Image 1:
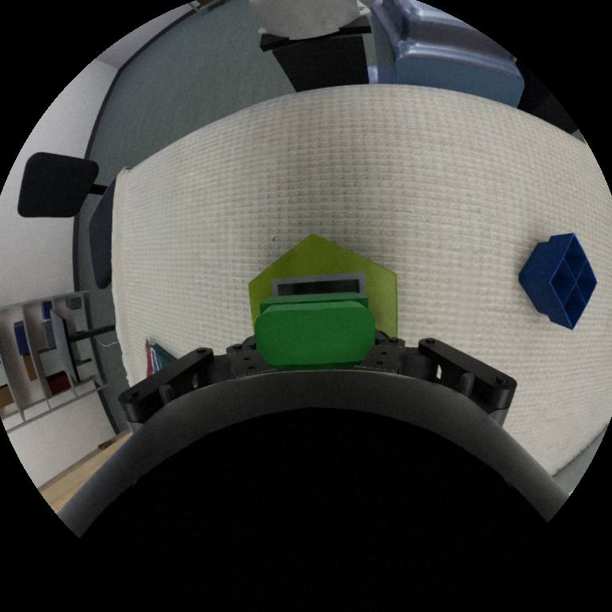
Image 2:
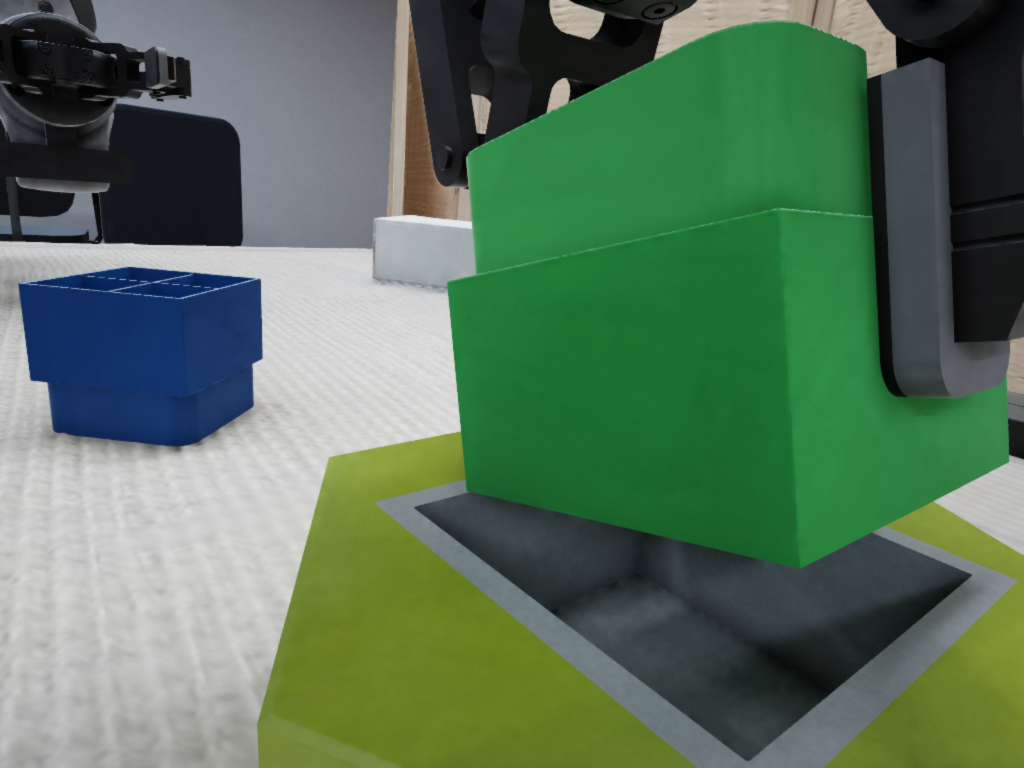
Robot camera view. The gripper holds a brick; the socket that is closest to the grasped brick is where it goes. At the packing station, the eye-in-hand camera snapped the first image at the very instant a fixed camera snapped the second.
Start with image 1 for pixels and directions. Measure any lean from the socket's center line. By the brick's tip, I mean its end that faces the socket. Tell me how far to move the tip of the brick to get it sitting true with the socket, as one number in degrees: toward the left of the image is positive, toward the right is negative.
-15°

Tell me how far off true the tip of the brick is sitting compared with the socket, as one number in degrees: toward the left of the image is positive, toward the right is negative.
15°

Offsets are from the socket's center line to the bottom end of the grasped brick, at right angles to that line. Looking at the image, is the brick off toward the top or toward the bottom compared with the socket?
It's off toward the bottom of the image.
